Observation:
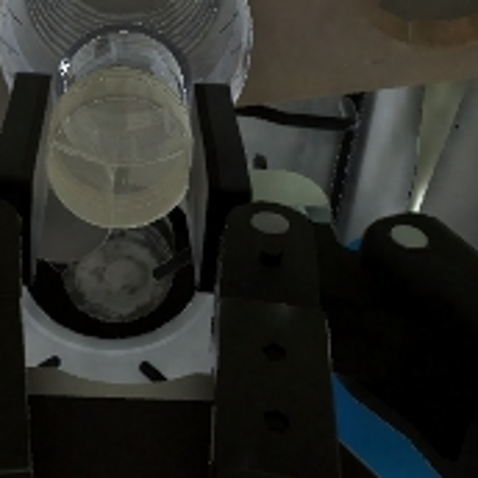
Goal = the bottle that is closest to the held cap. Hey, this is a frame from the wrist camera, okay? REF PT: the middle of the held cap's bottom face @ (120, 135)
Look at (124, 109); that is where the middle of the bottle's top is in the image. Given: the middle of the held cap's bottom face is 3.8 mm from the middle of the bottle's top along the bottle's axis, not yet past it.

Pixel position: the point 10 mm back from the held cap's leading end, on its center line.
(120, 157)

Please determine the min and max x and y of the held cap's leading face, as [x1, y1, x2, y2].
[48, 67, 192, 200]

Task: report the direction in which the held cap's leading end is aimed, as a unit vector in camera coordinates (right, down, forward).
[-0.02, -0.32, 0.95]

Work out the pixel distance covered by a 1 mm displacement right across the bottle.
5.1

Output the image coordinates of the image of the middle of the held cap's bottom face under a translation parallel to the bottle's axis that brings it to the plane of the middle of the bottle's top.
(120, 127)

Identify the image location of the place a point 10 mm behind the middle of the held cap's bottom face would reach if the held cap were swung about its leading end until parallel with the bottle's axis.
(120, 158)

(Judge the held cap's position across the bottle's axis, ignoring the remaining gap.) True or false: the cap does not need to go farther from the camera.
True

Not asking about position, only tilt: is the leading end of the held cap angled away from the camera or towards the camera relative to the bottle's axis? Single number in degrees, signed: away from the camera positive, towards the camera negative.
1
